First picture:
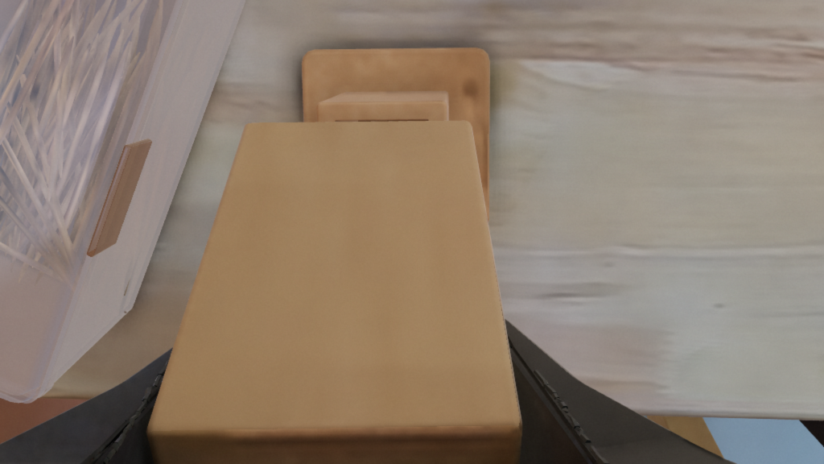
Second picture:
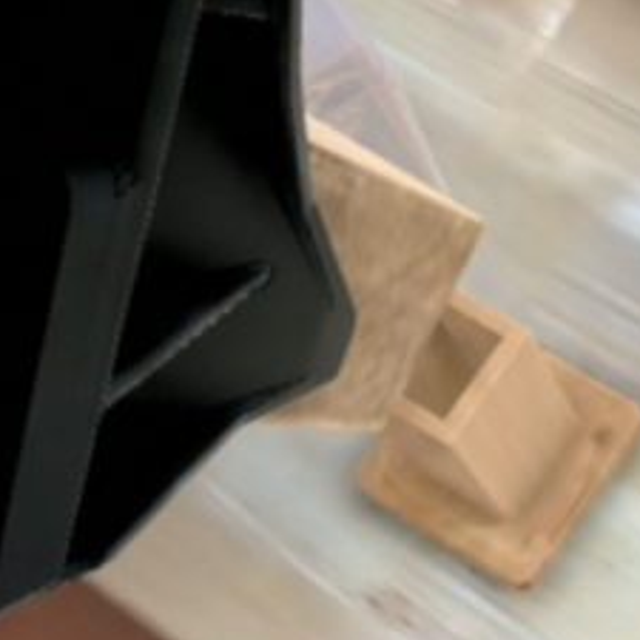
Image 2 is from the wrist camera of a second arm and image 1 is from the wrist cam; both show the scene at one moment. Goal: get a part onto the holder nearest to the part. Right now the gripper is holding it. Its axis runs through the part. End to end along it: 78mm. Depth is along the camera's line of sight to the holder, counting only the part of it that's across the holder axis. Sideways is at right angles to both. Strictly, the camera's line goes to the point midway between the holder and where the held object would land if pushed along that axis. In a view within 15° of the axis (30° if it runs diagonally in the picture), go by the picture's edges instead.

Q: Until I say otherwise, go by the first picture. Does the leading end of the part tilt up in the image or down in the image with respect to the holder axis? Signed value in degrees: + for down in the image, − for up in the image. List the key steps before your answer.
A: Leading end at (362, 218)
50 mm back along its center line: (353, 394)
If it were straight, that would be at (326, 284)
The difference has a component of 117.4 px down in the image
At about 6.51 px/mm, that's 117.4 / 6.51 = 18.0 mm
Its tail end leans asin(18.0 / 50) = 21° that way, so its leading end points up in the image
Answer: -21
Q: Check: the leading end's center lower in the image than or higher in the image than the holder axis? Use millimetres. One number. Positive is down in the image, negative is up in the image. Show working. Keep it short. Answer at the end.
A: Leading end at (362, 218), holder at (382, 165)
Gap along the axis ≈ 41.2 mm
Pushed straight on, it lands at (379, 186)
Its miss has a component of 20.4 px down in the image
Scale that way ≈ 4.09 px/mm
Offset = 20.4 / 4.09 = 5.0 mm
Answer: 5.0
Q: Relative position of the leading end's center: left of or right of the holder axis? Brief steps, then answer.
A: Leading end at (362, 218), holder at (382, 165)
Gap along the axis ≈ 41.2 mm
Pushed straight on, it lands at (379, 186)
Its miss has a component of 2.7 px left
Scale that way ≈ 4.1 px/mm
Offset = 2.7 / 4.1 = 0.7 mm
Answer: left
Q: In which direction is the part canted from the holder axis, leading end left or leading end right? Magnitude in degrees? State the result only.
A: 4° left
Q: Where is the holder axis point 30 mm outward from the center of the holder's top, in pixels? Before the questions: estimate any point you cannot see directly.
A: (370, 184)
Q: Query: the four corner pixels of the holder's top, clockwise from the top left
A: (315, 101), (447, 100), (448, 228), (319, 228)
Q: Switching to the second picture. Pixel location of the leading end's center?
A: (341, 273)
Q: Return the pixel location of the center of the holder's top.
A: (431, 353)
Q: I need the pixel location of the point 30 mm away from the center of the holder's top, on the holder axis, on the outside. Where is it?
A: (382, 283)
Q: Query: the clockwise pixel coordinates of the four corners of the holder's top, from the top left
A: (416, 261), (532, 330), (447, 449), (331, 376)
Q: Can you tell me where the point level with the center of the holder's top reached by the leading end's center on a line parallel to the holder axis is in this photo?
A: (415, 370)
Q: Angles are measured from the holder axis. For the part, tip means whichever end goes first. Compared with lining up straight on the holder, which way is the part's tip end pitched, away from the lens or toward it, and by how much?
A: Away from the lens, 11°
